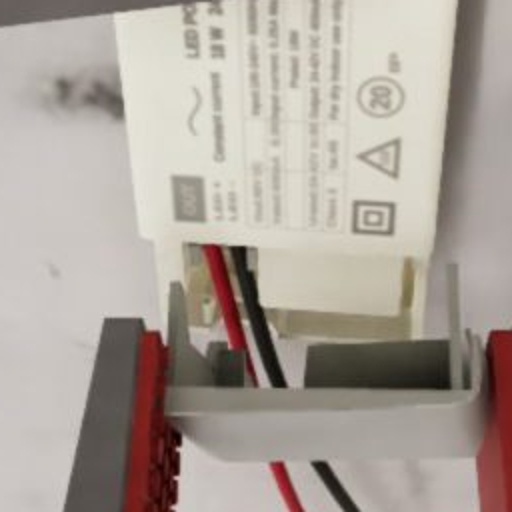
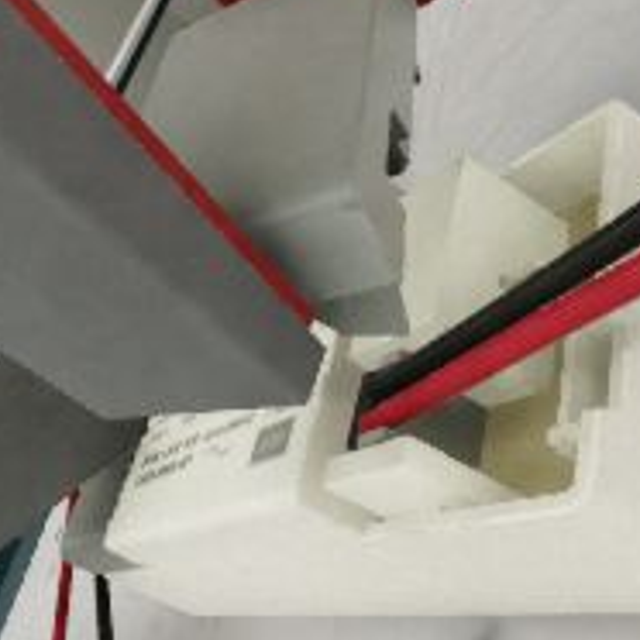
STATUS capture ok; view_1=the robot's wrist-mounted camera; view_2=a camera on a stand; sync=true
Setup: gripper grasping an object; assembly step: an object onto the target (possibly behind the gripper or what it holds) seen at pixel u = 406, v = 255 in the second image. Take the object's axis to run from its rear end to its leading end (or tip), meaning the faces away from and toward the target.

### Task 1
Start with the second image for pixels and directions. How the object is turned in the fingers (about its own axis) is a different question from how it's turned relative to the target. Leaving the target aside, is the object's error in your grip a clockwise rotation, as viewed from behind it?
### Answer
No

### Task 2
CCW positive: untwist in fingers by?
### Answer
-12°

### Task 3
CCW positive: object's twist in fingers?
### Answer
+12°

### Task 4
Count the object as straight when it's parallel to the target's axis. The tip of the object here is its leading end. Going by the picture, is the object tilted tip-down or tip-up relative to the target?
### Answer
tip-down

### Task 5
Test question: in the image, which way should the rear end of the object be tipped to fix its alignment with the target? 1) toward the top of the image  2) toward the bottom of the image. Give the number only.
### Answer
2

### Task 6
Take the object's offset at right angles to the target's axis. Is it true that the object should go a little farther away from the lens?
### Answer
No

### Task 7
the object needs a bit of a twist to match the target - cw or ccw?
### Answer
cw

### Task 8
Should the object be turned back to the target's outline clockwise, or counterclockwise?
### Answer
clockwise

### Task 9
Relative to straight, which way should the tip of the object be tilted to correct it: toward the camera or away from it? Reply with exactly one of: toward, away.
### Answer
toward

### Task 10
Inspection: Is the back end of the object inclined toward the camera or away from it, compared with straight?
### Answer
The back end is inclined 19° toward the camera.

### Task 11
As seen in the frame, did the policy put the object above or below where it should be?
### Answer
Below

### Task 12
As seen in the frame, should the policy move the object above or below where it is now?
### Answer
Above
